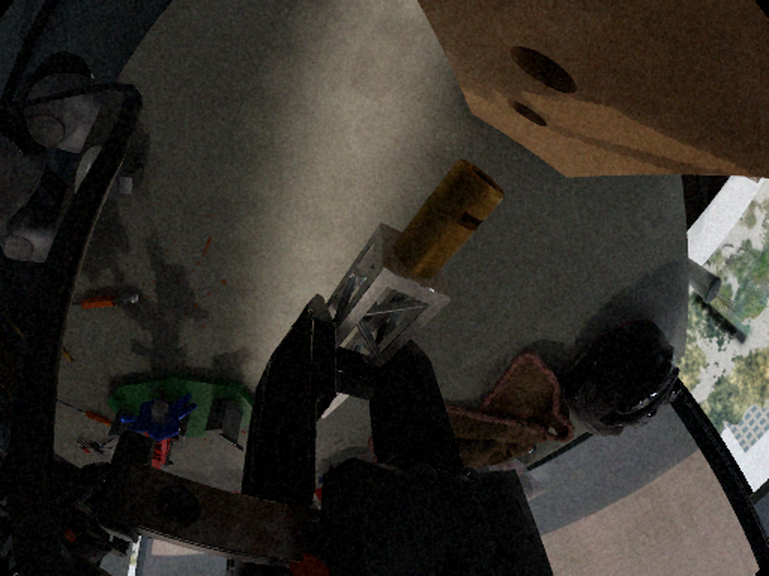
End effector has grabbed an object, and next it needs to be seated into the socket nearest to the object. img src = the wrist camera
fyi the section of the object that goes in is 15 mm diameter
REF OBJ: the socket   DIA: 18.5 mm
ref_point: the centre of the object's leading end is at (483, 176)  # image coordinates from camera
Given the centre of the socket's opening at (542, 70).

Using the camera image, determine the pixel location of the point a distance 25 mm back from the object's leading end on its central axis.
(425, 245)

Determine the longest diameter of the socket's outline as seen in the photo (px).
78 px

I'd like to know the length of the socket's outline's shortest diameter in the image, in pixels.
25 px

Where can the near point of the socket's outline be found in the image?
(549, 58)

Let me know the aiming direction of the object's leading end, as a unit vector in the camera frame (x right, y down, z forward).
[0.52, -0.64, -0.57]

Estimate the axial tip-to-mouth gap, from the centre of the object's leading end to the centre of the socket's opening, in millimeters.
31.6 mm

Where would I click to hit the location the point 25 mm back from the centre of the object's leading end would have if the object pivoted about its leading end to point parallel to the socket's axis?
(430, 255)

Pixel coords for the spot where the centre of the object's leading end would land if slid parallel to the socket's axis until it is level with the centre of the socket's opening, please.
(547, 75)

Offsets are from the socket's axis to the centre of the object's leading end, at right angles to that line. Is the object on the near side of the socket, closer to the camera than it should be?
No

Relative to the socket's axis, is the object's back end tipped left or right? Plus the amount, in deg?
Left, 6.0°

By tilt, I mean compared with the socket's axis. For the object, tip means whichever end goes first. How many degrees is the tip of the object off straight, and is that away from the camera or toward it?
8.4°, toward the camera

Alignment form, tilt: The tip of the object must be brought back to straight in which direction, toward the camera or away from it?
The tip must be brought back 8.4° away from the camera.
